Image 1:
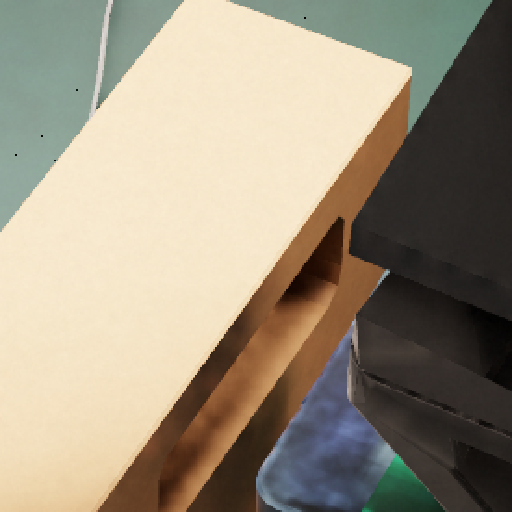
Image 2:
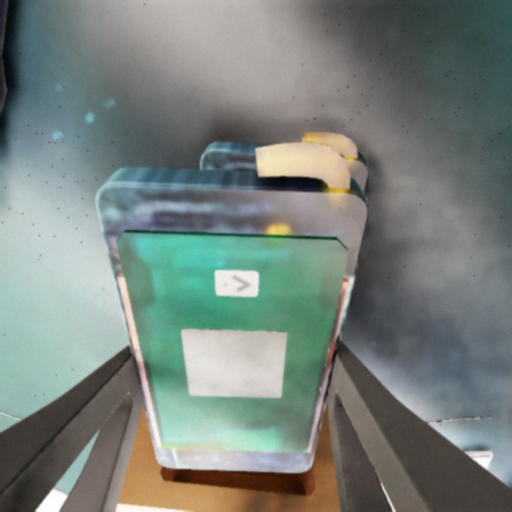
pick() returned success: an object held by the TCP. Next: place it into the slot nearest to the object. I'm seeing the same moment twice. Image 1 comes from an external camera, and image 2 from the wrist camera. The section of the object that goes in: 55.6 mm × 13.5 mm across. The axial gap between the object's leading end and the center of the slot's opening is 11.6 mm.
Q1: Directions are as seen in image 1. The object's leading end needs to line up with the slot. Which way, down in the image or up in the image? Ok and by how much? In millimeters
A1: 2.9 mm down
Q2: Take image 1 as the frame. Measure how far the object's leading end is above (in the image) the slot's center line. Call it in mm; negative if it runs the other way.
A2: 2.9
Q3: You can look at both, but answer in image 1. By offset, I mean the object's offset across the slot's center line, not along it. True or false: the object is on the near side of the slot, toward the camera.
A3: True
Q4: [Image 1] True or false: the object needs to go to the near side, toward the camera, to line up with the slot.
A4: False
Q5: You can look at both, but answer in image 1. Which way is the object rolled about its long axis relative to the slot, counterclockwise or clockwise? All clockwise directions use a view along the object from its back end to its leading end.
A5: counterclockwise
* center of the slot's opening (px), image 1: (253, 375)
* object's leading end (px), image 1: (326, 383)
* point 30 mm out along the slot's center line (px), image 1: (434, 446)
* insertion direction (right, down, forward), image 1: [-0.89, -0.33, 0.31]
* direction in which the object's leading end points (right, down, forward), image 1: [-0.90, -0.33, 0.30]
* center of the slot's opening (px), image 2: (239, 463)
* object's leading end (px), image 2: (235, 456)
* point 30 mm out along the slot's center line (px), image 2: (240, 421)
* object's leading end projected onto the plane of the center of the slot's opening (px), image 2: (235, 471)
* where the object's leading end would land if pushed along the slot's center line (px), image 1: (257, 356)
